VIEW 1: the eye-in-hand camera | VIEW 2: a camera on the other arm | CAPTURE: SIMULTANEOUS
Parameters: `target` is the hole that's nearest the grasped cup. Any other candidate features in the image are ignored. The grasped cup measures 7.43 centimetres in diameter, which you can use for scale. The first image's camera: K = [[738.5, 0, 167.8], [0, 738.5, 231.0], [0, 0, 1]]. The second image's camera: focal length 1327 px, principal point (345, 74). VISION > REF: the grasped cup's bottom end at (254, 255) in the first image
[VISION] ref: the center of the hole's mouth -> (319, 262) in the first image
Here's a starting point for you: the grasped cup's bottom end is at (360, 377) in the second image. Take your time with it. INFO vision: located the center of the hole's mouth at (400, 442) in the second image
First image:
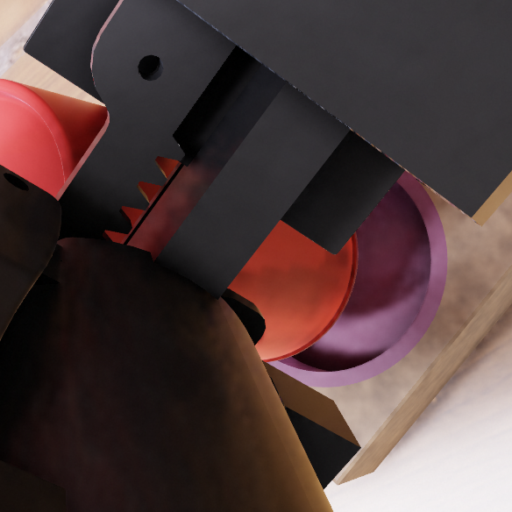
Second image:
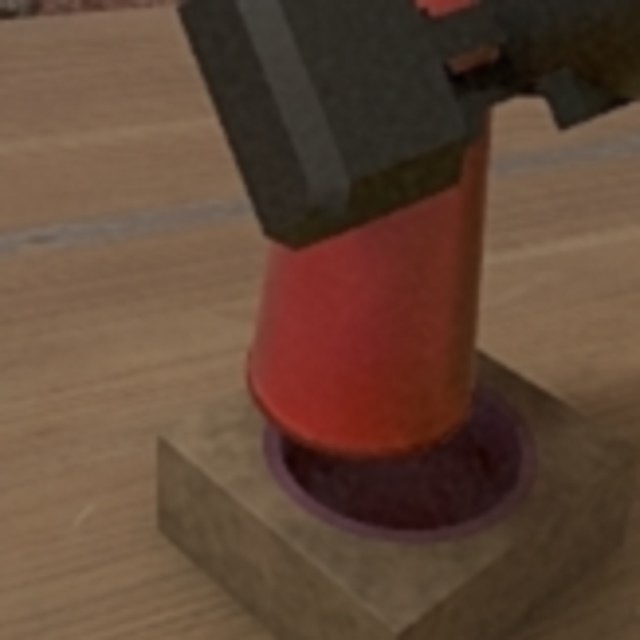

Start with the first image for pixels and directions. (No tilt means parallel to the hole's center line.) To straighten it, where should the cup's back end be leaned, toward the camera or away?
It should be leaned away from the camera.
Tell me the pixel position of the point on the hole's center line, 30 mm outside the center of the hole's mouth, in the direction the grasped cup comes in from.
(286, 251)
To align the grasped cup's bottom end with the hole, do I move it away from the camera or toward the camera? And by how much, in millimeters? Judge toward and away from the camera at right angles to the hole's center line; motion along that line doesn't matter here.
Toward, 14 mm
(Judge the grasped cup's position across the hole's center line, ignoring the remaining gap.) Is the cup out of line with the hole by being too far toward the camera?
No
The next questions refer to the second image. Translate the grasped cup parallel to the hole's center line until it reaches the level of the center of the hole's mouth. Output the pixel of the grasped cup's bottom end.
(355, 436)
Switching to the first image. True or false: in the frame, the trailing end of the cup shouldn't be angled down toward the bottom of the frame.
True
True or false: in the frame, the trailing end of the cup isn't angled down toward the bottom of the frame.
False
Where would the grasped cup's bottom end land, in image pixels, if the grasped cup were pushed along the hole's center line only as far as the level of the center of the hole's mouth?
(282, 264)
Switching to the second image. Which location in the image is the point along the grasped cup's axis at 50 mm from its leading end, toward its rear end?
(376, 251)
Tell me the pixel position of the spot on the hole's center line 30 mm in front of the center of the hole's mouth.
(407, 368)
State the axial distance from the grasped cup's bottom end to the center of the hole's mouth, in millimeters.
24 mm
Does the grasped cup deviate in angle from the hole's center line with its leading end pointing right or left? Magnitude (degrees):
Left, 2°
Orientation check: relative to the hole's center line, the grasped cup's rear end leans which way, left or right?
Right
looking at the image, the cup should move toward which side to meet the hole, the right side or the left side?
the right side
